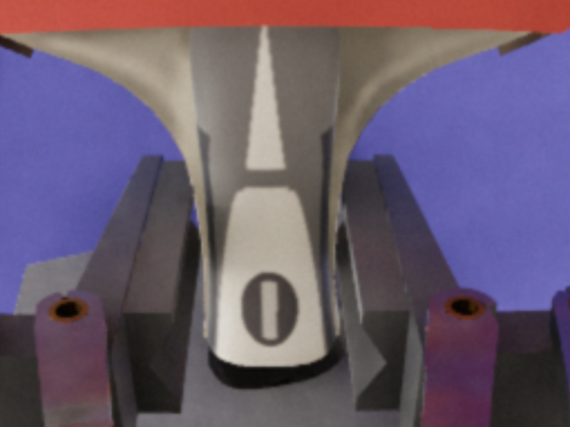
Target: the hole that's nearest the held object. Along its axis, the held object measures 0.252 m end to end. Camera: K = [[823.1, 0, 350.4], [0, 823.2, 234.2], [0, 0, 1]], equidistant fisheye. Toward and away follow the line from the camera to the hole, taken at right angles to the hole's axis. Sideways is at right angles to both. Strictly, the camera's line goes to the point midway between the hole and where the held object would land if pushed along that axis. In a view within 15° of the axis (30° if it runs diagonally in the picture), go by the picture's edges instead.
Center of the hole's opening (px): (278, 342)
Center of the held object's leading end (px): (271, 327)
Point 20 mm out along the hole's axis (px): (256, 294)
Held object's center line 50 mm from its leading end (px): (267, 201)

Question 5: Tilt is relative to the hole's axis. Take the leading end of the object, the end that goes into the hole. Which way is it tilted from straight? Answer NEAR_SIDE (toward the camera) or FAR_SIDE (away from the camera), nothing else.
FAR_SIDE

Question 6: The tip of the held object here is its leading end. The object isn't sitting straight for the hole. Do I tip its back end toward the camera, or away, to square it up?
Away
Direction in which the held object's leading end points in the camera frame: [-0.06, 0.62, 0.78]

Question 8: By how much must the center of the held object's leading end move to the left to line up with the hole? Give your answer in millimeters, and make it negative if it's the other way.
-0.1
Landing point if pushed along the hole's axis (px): (278, 342)

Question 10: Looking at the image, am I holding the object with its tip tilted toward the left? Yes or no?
Yes

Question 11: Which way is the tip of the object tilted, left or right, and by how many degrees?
Left, 11.7 degrees
